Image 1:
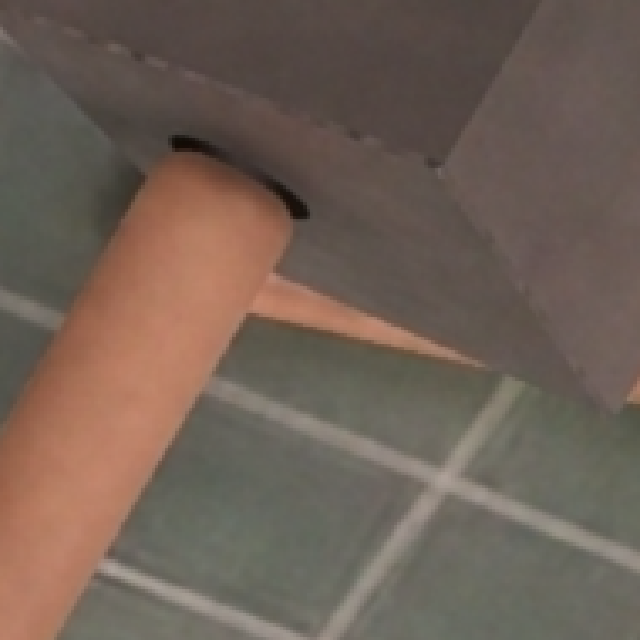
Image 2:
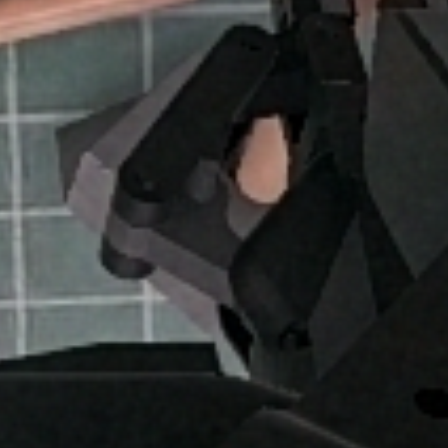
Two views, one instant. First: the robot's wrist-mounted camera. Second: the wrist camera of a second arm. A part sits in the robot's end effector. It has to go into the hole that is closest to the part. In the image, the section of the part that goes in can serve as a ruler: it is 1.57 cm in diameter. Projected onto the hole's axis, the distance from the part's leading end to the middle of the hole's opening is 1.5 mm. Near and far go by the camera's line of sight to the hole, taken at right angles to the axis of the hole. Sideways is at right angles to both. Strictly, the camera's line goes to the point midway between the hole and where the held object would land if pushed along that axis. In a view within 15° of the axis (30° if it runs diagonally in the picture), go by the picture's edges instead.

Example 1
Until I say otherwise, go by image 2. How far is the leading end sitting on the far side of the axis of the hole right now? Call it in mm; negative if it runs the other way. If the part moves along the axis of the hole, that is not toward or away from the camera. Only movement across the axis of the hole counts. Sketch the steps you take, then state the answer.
Image 2: leading end at [260, 184], hole at [250, 165]
Image 1: leading end at [237, 176], hole at [238, 177]
Let g be the gap along the axis, d the offset away from image 2's camera, and s the offset to the right in image 2
s ≈ 5.3 mm
In image 2 it looks -3.3 mm out along the axis: 0.54 g + 0.84 d - 0.01 s = -3.3
In image 1 it looks 0.0 mm out along the axis: 0.98 g + 0.15 d - 0.15 s = 0.0
Solving: g = 1.6 mm, d = -4.9 mm
=> -4.9
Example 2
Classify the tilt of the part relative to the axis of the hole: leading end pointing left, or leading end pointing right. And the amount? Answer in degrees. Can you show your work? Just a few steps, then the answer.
Leading end at [260, 184]
10 mm back along its center line: [268, 166]
If it were straight, that would be at [270, 168]
The difference has a component of 2.2 px left
At about 3.5 px/mm, that's 2.2 / 3.5 = 0.6 mm
Its back end leans asin(0.6 / 10) = 3° that way, so its leading end points right
=> right, 3°
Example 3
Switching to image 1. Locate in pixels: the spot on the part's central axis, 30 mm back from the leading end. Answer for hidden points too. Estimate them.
[87, 432]
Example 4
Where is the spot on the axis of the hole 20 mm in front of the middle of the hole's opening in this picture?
[141, 341]
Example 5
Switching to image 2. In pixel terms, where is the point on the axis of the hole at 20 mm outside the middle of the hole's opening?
[268, 133]
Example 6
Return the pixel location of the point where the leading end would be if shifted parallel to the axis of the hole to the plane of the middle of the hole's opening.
[259, 186]
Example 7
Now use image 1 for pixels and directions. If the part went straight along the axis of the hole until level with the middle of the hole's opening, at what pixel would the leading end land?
[244, 163]
